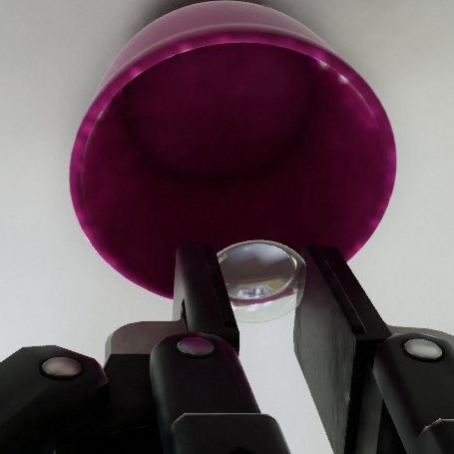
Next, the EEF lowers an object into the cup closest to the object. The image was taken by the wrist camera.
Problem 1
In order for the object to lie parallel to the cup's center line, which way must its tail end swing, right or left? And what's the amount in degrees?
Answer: Right, 2 degrees
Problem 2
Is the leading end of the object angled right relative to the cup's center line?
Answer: Yes
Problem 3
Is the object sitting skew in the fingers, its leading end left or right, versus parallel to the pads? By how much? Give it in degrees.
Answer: 0 degrees
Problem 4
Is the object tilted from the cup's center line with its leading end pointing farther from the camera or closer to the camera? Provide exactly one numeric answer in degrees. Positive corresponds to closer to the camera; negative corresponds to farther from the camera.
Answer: 8
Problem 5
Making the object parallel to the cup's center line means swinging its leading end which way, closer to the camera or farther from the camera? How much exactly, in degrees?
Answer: Farther, 8 degrees
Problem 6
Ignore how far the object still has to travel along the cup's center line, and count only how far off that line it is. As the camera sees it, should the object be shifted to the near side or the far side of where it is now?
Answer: the near side
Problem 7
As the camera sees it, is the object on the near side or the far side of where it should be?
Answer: the far side
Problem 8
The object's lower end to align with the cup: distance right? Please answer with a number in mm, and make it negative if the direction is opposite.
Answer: -1
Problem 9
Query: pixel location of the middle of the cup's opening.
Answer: (232, 182)
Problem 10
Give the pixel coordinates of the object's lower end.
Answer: (253, 271)
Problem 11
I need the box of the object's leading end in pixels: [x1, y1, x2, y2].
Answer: [202, 234, 304, 305]
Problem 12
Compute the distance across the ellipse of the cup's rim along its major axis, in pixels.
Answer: 307 px
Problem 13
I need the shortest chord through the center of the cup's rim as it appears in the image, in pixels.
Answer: 254 px
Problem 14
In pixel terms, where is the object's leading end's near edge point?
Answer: (246, 235)
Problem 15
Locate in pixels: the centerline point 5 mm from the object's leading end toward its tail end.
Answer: (256, 291)
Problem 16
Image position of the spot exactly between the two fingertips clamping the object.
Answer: (252, 296)
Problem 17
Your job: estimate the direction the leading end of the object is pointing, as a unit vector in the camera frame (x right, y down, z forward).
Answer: [-0.01, -0.60, 0.80]
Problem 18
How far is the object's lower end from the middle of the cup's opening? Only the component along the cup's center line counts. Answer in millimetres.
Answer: 4 mm
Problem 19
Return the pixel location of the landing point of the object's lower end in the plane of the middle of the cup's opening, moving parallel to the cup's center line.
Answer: (250, 256)
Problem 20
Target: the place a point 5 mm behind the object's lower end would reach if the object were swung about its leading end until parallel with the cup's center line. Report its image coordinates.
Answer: (256, 288)
